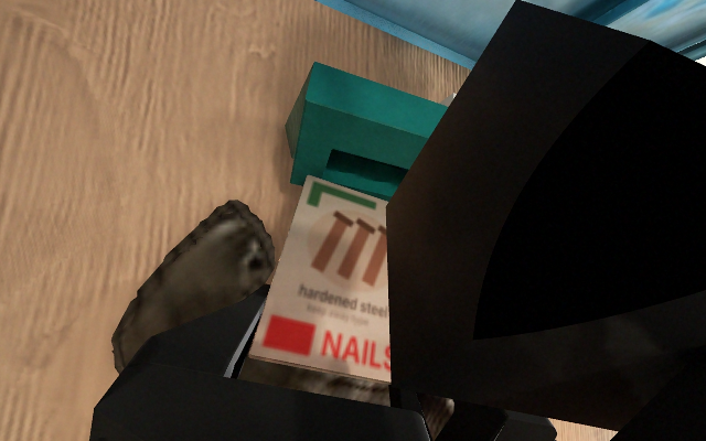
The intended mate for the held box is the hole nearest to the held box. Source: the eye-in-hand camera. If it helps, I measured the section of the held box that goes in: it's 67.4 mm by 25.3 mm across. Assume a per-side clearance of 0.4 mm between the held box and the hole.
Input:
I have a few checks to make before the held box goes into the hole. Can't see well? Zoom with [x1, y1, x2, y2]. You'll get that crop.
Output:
[210, 71, 580, 441]
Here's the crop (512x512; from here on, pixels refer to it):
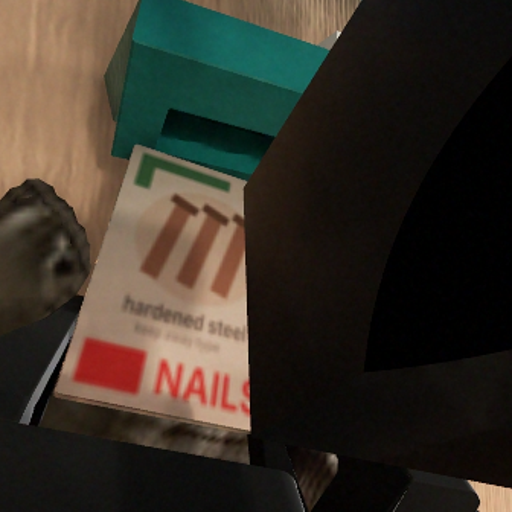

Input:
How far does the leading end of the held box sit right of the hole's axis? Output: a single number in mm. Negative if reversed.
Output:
-15.6

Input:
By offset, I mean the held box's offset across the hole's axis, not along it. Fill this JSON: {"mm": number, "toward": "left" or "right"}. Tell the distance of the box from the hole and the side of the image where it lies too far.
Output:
{"mm": 15.6, "toward": "left"}

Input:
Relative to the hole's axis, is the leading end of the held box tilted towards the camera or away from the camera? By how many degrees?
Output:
0°

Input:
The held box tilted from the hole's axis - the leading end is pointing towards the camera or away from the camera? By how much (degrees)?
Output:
0°

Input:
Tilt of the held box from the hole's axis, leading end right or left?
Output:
Right

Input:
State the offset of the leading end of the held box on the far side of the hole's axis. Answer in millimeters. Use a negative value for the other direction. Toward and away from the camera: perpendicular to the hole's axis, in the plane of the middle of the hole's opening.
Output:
14.6

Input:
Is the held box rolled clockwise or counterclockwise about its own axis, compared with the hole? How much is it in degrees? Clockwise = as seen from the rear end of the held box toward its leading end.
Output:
Clockwise, 1°

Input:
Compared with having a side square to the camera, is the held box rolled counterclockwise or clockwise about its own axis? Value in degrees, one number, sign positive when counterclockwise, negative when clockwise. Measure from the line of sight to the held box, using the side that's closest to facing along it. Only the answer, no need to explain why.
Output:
-13

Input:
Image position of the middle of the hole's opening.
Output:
[240, 151]

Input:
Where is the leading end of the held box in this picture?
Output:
[202, 183]

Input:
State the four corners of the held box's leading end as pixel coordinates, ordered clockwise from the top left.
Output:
[134, 142], [284, 193], [258, 217], [124, 175]

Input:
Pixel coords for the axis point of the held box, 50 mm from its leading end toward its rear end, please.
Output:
[183, 291]

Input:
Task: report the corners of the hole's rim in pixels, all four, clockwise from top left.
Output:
[168, 107], [329, 151], [297, 185], [154, 150]

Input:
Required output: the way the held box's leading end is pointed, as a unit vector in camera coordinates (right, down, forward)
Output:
[0.15, -0.84, 0.52]

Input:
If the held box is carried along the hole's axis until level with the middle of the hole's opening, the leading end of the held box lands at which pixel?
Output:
[203, 171]

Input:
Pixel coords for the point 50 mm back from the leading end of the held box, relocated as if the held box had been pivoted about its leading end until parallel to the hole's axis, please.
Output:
[195, 292]
